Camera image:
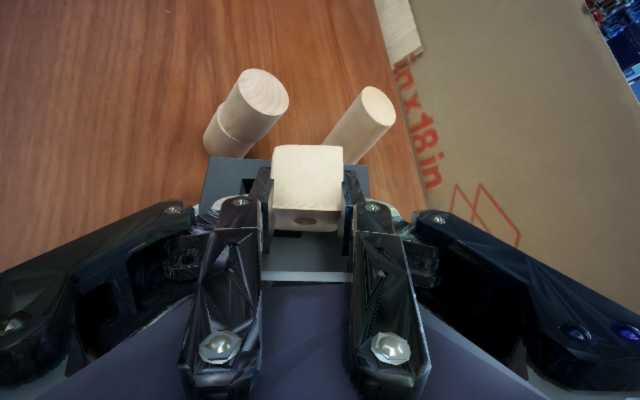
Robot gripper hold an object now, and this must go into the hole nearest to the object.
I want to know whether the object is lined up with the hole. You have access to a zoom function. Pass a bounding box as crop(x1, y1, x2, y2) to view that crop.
crop(200, 80, 420, 300)
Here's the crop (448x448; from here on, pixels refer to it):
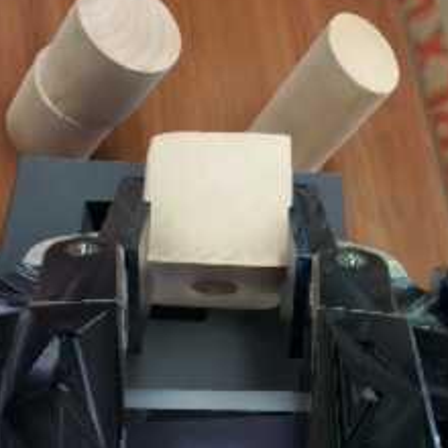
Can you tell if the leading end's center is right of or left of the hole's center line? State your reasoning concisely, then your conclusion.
Leading end at [215, 248], hole at [143, 257]
Gap along the axis ≈ 2.7 mm
Pushed straight in, it lands at [215, 254]
Its miss has a component of 71.9 px right
Scale that way ≈ 4.22 px/mm
Offset = 71.9 / 4.22 = 17.0 mm
So: Right
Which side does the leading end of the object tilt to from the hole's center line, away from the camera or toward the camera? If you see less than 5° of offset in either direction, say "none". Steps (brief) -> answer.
If it were straight, the object would be seen about 28° from end-on
It's seen about 21° from end-on
Its back end leans 28 - 21 = 7° toward the camera, so its leading end points away from the camera
So: Away
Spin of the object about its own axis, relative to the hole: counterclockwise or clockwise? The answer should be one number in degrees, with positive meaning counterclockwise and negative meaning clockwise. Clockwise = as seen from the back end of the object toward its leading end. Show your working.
Across its leading end, its midline runs from [153, 246] to [276, 251]
Matched to the hole, that would run from [153, 245] to [276, 252]
So it's rolled about 0°
So: 0
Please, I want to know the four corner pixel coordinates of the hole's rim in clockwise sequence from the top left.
[85, 197], [212, 204], [206, 322], [66, 315]
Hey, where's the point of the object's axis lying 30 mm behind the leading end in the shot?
[218, 193]
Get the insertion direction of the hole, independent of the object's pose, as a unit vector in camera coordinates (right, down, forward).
[-0.06, 0.47, 0.88]
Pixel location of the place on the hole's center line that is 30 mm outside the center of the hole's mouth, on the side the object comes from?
[132, 187]
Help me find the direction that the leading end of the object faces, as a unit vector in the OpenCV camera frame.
[-0.06, 0.36, 0.93]
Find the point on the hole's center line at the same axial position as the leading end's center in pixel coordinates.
[142, 251]
